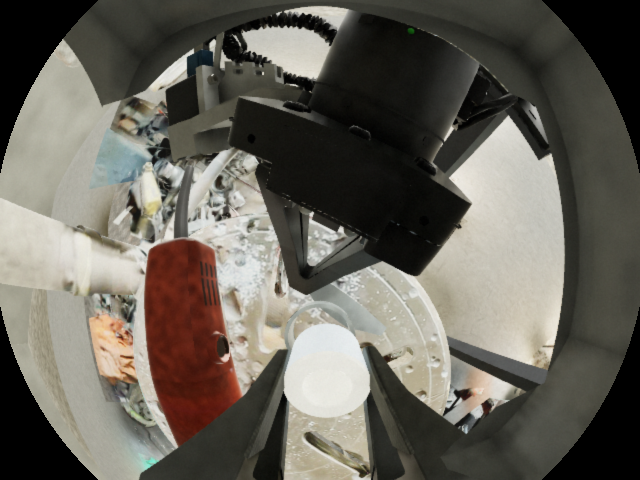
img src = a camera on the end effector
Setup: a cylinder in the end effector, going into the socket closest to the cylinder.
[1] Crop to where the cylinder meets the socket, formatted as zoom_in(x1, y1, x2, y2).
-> zoom_in(270, 310, 390, 430)
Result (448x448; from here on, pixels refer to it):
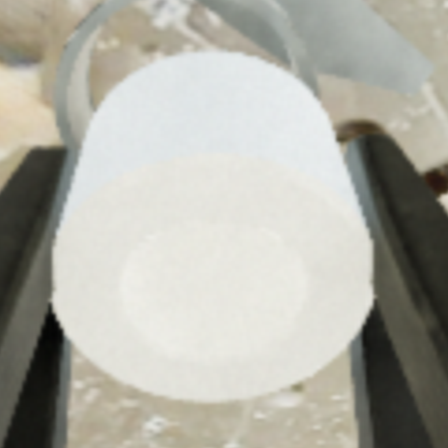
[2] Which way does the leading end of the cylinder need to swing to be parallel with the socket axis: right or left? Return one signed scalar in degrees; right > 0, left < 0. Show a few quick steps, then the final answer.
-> Leading end at (209, 160)
30 mm back along its center line: (212, 285)
If it were straight, that would be at (207, 239)
The difference has a component of 5.6 px right
At about 9.59 px/mm, that's 5.6 / 9.59 = 0.6 mm
Its rear end leans asin(0.6 / 30) = 1° that way, so its leading end points left
Answer: 1
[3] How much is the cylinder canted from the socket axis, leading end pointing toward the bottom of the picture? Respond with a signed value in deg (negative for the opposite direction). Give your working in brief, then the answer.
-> Leading end at (209, 160)
30 mm back along its center line: (212, 285)
If it were straight, that would be at (207, 239)
The difference has a component of 47.9 px toward the bottom of the picture
At about 8.22 px/mm, that's 47.9 / 8.22 = 5.8 mm
Its rear end leans asin(5.8 / 30) = 11° that way, so its leading end points toward the top of the picture
Answer: -11
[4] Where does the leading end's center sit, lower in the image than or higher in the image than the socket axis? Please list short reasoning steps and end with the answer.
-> Leading end at (209, 160), socket at (185, 106)
Gap along the axis ≈ 8.9 mm
Pushed straight in, it lands at (210, 143)
Its miss has a component of 37.3 px toward the bottom of the picture
Scale that way ≈ 6.34 px/mm
Offset = 37.3 / 6.34 = 5.9 mm
Answer: lower
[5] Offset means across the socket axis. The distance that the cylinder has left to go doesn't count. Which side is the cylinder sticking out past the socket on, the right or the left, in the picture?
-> right
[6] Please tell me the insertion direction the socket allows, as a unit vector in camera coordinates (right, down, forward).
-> [0.03, 0.21, 0.98]
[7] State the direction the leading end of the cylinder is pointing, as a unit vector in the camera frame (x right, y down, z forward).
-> [0.01, 0.01, 1.00]
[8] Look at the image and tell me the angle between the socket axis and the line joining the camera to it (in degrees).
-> 13°
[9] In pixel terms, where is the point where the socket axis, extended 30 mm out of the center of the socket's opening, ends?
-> (175, 164)
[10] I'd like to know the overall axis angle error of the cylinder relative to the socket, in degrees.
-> 11°
